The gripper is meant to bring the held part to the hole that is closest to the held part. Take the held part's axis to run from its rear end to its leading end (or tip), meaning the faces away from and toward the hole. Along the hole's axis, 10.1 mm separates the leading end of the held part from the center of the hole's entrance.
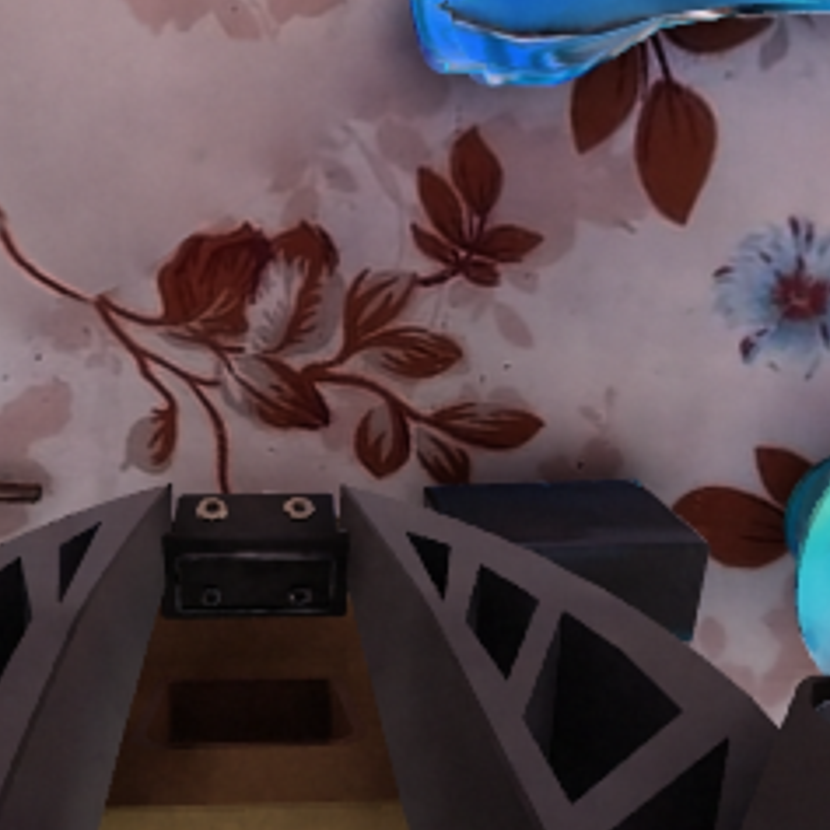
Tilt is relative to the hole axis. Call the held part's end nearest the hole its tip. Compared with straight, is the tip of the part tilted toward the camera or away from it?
The tip is tilted 16° away from the camera.
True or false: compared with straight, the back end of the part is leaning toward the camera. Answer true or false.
true
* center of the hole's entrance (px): (250, 709)
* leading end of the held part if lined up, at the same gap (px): (250, 642)
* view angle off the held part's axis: 41°
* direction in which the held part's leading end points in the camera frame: [-0.03, 0.89, 0.45]
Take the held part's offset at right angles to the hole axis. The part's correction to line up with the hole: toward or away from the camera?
Toward
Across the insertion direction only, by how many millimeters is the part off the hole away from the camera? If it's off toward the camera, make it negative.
+11 mm
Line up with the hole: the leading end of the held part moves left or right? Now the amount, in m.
0.001 m left
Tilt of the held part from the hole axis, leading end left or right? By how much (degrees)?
0°
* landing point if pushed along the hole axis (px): (254, 653)
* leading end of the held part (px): (254, 591)
